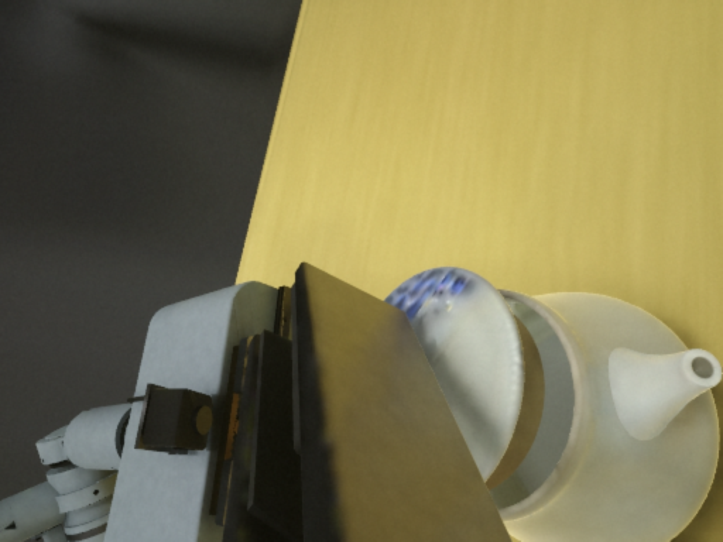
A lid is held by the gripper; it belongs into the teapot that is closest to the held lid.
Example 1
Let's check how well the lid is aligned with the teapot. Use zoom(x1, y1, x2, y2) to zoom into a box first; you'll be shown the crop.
zoom(290, 132, 700, 542)
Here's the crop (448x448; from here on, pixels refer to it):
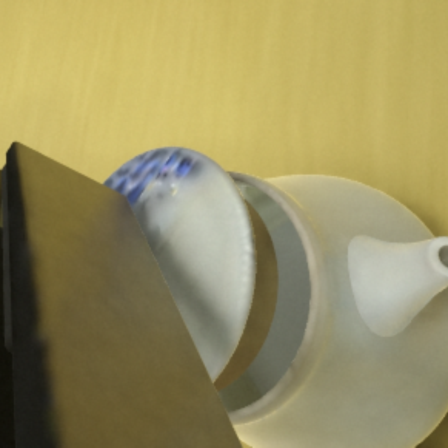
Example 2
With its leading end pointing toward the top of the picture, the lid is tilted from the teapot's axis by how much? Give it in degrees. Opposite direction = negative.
-2
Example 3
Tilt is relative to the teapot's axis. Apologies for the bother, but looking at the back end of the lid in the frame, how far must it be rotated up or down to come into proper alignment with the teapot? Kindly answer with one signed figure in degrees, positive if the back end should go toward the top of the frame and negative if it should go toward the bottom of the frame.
-2°
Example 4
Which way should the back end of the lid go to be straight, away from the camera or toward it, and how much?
Toward the camera, 4 degrees.
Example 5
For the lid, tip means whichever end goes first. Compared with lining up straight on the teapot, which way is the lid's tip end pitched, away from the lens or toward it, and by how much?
Toward the lens, 4°
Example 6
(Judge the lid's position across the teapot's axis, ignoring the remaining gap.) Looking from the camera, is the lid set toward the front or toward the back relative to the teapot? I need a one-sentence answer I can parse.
It is set toward the back.
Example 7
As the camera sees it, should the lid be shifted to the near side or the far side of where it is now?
the near side
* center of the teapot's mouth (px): (201, 288)
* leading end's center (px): (188, 285)
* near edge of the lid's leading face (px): (277, 306)
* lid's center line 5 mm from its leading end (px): (174, 281)
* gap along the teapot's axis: 4 mm
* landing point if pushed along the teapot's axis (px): (198, 288)
